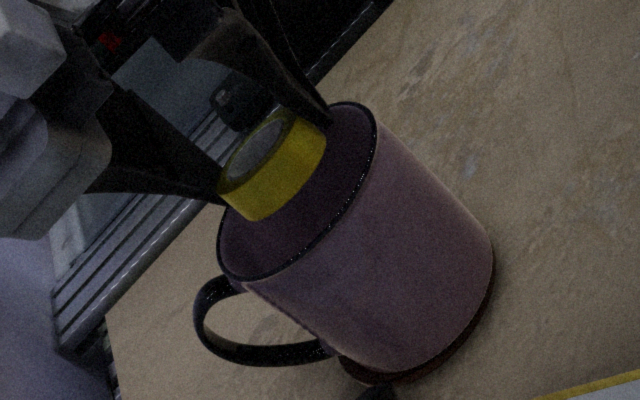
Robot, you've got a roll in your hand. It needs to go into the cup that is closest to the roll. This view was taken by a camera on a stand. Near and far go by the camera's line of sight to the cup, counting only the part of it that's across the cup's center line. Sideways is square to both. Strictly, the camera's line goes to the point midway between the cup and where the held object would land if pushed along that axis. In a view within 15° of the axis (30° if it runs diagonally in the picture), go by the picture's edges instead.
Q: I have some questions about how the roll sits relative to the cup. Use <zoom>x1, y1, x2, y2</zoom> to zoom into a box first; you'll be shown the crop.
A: <zoom>100, 10, 410, 320</zoom>
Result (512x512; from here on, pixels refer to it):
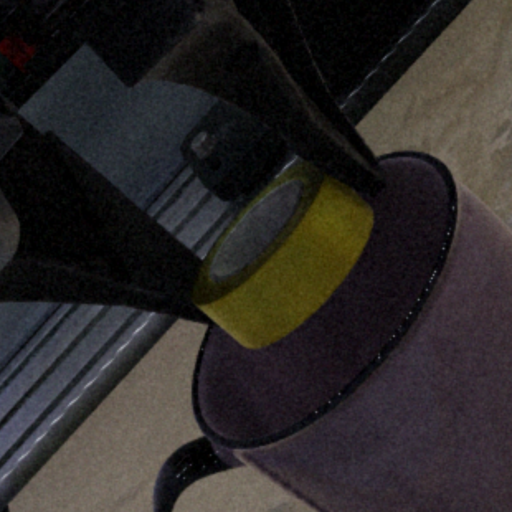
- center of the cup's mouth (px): (319, 295)
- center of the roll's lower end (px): (306, 275)
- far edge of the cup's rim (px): (264, 249)
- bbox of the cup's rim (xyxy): [200, 160, 449, 439]
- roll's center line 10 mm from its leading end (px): (277, 250)
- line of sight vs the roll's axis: 71°
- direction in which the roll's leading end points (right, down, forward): [0.69, 0.63, 0.36]
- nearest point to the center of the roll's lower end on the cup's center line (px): (306, 284)
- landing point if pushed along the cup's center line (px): (319, 286)
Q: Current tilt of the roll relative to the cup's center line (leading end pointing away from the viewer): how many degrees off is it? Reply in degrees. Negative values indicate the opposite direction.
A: -7
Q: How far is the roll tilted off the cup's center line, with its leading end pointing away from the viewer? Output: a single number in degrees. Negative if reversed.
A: -7
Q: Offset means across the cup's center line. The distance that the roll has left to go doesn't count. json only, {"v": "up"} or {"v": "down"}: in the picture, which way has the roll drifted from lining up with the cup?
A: {"v": "up"}
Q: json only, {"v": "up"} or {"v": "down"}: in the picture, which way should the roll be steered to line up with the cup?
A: {"v": "down"}
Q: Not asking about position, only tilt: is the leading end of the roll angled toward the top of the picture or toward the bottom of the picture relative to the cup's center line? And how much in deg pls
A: 2° down
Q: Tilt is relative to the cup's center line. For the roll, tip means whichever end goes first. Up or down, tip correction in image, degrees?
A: Up 2°
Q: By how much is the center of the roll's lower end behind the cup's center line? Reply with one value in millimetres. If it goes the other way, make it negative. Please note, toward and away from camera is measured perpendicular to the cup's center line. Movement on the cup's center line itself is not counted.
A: 3.1
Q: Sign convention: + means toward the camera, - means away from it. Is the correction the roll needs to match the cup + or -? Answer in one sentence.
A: The correction is +.
